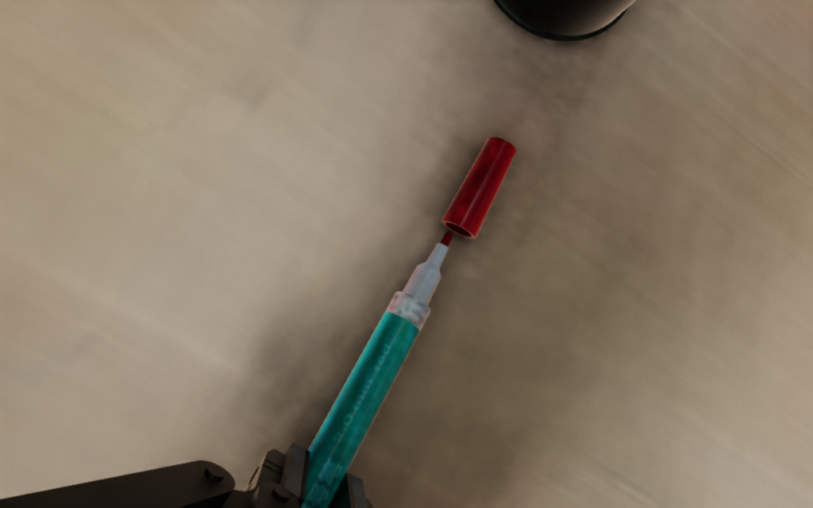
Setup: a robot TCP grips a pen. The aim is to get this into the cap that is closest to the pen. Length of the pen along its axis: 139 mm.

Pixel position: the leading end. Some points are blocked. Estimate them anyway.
(450, 232)
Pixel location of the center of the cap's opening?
(458, 229)
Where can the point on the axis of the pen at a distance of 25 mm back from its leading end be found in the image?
(423, 282)
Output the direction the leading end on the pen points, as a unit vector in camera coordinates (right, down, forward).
[0.46, -0.82, 0.33]
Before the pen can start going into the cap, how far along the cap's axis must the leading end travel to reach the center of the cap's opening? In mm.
3.6 mm
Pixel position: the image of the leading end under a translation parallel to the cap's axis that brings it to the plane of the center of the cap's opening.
(454, 225)
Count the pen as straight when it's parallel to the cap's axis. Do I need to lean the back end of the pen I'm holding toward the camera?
No.
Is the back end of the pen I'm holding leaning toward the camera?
Yes.
